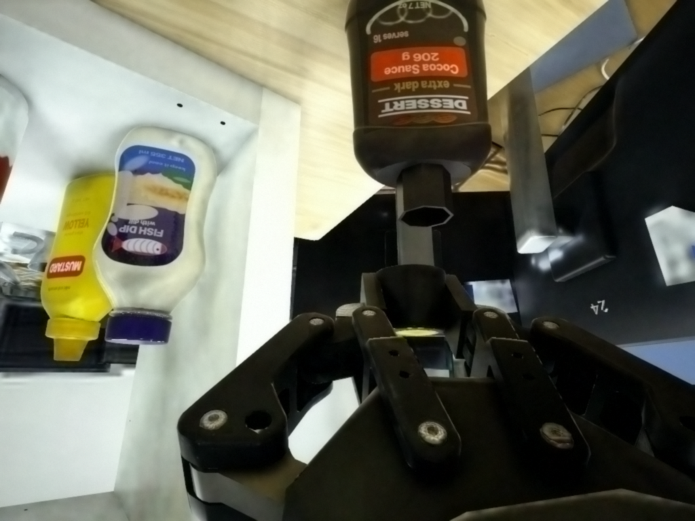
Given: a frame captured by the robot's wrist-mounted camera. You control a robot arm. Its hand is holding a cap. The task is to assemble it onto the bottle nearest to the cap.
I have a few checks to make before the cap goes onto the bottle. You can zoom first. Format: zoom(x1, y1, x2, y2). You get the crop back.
zoom(310, 150, 530, 370)
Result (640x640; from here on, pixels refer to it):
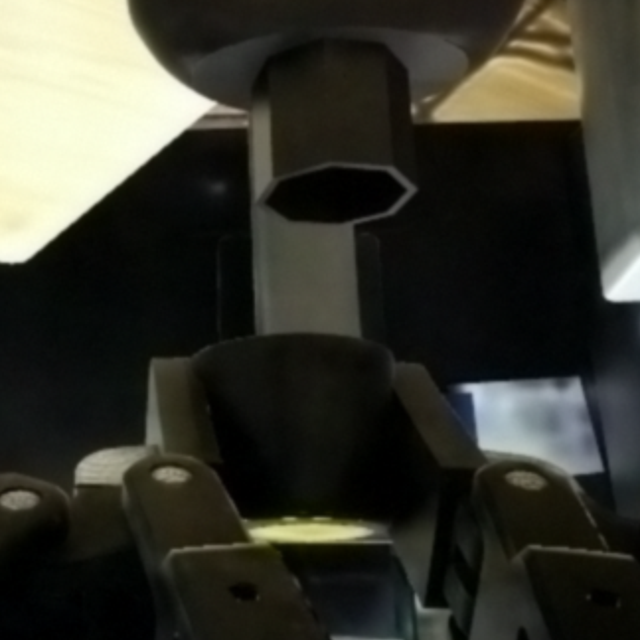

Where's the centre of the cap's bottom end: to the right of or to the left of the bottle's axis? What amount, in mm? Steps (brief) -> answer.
Leading end at (289, 362), bottle at (335, 196)
Gap along the axis ≈ 28.7 mm
Pushed straight on, it lands at (282, 195)
Its miss has a component of 52.9 px left
Scale that way ≈ 6.13 px/mm
Offset = 52.9 / 6.13 = 8.6 mm
Answer: Left, 8.6 mm

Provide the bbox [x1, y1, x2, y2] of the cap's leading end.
[188, 331, 393, 388]

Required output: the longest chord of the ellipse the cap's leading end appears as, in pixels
205 px

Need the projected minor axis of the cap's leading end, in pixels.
56 px

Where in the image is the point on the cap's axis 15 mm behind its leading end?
(293, 456)

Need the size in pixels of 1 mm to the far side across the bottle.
2.5

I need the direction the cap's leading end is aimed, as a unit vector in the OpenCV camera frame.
[0.01, -0.95, 0.31]

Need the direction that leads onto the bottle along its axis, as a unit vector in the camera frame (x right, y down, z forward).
[0.01, -0.95, 0.31]

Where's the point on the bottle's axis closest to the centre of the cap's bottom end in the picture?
(345, 363)
